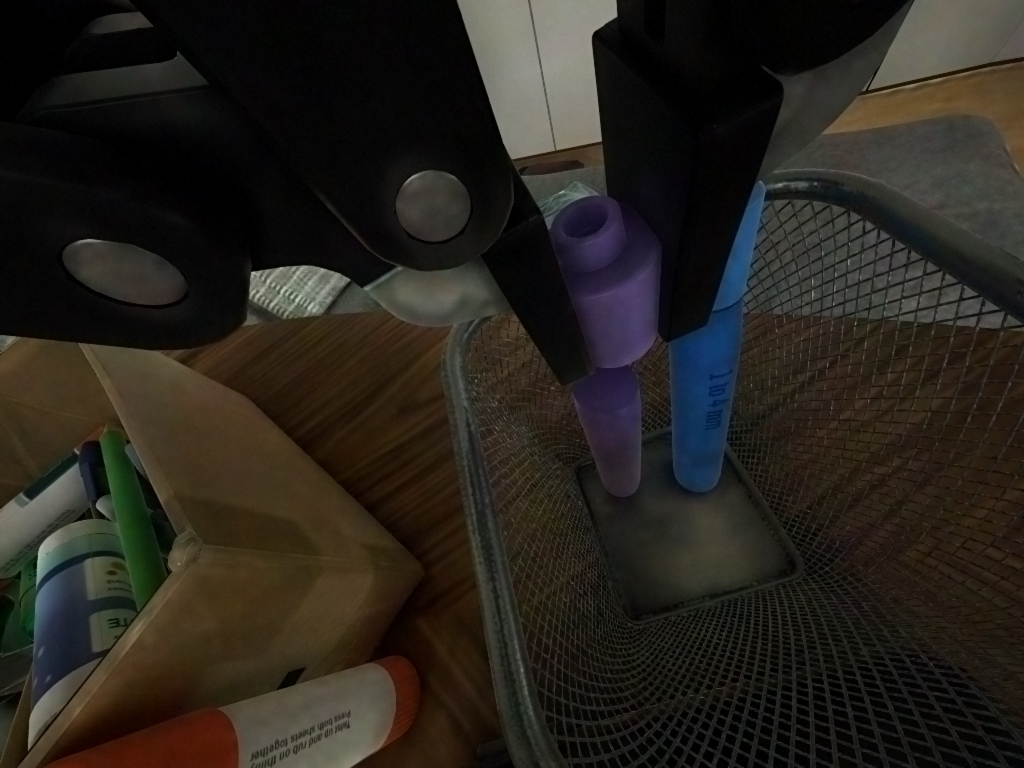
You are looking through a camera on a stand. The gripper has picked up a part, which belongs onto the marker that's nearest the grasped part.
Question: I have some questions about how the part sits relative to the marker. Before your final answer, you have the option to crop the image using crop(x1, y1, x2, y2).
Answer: crop(440, 90, 780, 430)
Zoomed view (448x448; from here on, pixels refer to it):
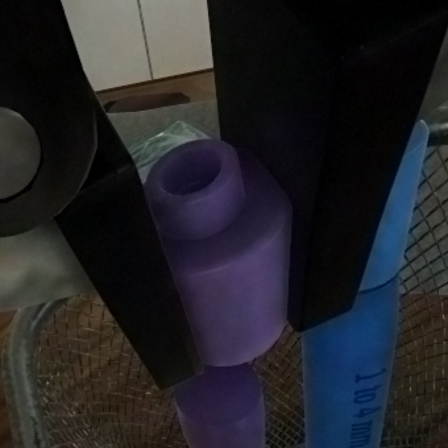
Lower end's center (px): [226, 320]
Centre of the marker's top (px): [216, 387]
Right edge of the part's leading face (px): [286, 309]
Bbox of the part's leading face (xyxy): [171, 275, 287, 369]
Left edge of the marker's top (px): [173, 392]
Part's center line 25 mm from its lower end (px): [193, 176]
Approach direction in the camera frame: [0.29, 0.49, 0.82]
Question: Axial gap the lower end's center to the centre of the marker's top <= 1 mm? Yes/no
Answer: No
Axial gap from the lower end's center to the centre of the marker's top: 20.4 mm
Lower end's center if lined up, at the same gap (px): [207, 319]
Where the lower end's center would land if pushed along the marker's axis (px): [231, 389]
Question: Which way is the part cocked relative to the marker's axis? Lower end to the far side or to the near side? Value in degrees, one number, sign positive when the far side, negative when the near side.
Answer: 3
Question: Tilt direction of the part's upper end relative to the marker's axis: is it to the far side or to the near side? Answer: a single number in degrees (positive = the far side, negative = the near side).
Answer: -3
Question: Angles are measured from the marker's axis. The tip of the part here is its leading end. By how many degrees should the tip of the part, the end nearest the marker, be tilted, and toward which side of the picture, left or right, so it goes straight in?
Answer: 5° to the left
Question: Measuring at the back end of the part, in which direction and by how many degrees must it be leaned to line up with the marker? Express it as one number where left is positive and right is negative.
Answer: -5°
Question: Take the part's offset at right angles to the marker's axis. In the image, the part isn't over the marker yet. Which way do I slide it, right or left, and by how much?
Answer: Left, 2.6 mm
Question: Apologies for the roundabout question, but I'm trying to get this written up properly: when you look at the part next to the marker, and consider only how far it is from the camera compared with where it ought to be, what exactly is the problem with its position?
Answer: It's too close to the camera
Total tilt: 6°
